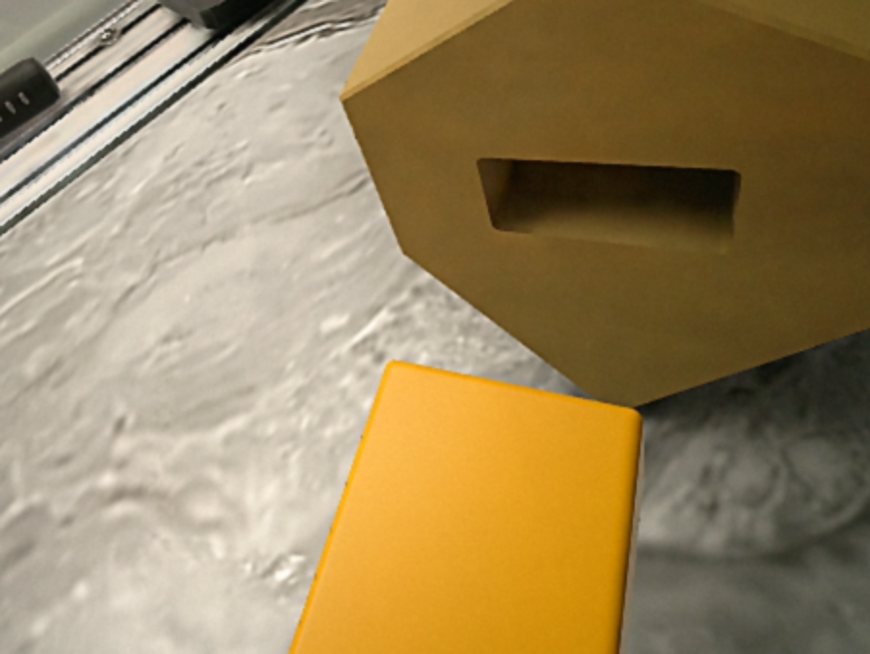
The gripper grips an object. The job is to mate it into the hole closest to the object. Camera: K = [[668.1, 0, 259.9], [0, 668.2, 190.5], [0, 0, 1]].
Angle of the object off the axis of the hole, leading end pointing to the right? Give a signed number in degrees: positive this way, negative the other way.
-1
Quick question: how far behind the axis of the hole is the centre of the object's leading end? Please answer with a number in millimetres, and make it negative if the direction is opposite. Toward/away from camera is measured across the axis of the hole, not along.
7.4
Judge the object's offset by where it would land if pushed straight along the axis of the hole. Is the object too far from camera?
Yes
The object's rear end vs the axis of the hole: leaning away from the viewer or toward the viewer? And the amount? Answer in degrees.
1 deg toward
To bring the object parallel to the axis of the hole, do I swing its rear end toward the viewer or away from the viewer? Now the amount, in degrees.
1 deg away
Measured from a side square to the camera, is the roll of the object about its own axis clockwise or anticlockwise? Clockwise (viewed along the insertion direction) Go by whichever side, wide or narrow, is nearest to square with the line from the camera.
Anticlockwise
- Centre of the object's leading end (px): (511, 407)
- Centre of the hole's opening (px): (598, 204)
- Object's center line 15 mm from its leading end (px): (483, 536)
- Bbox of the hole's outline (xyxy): [475, 157, 742, 255]
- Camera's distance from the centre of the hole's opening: 9.6 cm
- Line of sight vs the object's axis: 67 deg
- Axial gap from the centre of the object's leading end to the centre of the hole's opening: 26.9 mm
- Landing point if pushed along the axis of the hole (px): (553, 230)
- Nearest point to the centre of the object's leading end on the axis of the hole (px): (560, 395)
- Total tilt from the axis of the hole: 2 deg
